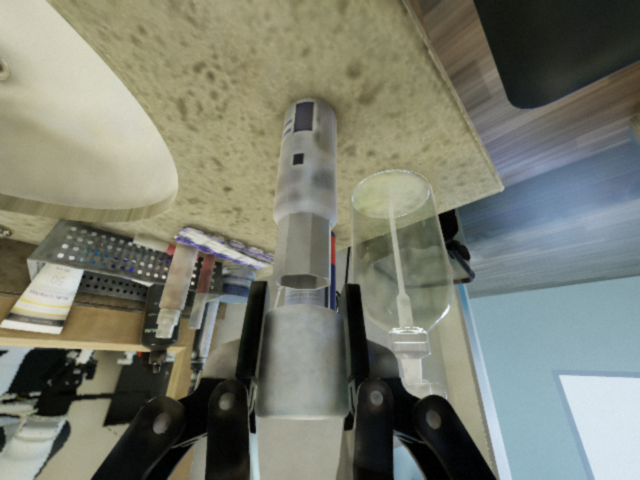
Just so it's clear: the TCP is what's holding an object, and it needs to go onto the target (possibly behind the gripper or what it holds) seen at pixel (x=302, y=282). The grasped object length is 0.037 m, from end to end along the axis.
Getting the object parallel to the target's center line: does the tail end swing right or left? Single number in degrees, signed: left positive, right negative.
1

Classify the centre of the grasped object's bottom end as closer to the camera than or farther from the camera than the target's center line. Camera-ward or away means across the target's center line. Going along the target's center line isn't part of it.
Closer

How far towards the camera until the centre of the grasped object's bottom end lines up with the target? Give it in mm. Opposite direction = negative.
-6.4

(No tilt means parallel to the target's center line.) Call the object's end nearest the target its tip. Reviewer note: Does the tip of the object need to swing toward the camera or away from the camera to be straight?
The tip needs to swing 11° toward the camera.

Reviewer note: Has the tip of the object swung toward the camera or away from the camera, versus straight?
The tip has swung 11° away from the camera.

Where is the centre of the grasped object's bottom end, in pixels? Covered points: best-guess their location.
[304, 318]

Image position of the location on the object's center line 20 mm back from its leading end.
[302, 367]

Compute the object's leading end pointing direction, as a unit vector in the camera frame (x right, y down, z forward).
[0.00, -0.79, 0.61]

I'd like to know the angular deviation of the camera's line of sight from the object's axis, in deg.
70

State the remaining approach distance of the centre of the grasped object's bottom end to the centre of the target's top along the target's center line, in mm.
18.4 mm

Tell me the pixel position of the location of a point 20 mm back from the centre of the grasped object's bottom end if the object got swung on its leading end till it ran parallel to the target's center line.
[301, 368]

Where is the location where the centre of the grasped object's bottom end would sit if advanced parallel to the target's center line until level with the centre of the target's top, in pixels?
[306, 278]
